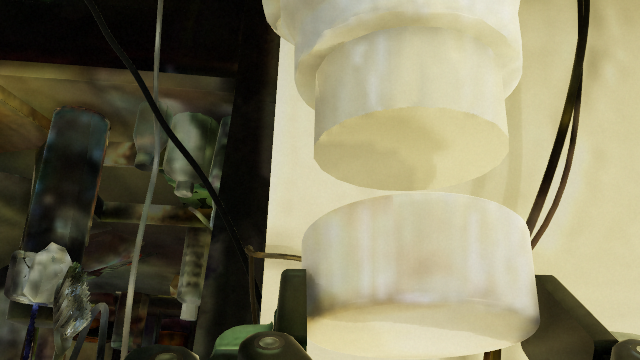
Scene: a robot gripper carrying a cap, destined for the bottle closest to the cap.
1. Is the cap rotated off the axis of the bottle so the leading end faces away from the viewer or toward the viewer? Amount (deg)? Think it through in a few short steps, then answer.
If it were straight, the cap would be seen about 73° from end-on
It's seen about 68° from end-on
Its rear end leans 73 - 68 = 5° toward the viewer, so its leading end points away from the viewer
Answer: Away, 5 deg
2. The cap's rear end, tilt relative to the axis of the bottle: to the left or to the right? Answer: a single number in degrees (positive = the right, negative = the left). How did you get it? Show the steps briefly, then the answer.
Leading end at (412, 239)
20 mm back along its center line: (416, 310)
If it were straight, that would be at (415, 311)
The difference has a component of 1.4 px to the right
At about 3.82 px/mm, that's 1.4 / 3.82 = 0.4 mm
Its rear end leans asin(0.4 / 20) = 1° that way, so its leading end points to the left
Answer: 1
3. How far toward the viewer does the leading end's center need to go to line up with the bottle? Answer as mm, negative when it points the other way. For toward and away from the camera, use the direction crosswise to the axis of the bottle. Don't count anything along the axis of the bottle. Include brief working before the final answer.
Leading end at (412, 239), bottle at (409, 155)
Gap along the axis ≈ 23.8 mm
Pushed straight on, it lands at (409, 162)
Its miss has a component of 6.9 px away from the viewer
Scale that way ≈ 1.45 px/mm
Offset = 6.9 / 1.45 = 4.8 mm
Answer: 4.8
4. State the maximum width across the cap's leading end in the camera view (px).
225 px
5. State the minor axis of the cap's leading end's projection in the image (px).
86 px
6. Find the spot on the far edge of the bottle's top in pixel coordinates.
(411, 191)
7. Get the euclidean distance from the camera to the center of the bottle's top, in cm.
17.6 cm
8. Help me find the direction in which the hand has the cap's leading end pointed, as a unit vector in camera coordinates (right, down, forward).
[0.01, -0.88, 0.47]
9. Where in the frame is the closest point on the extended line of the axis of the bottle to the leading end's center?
(412, 234)
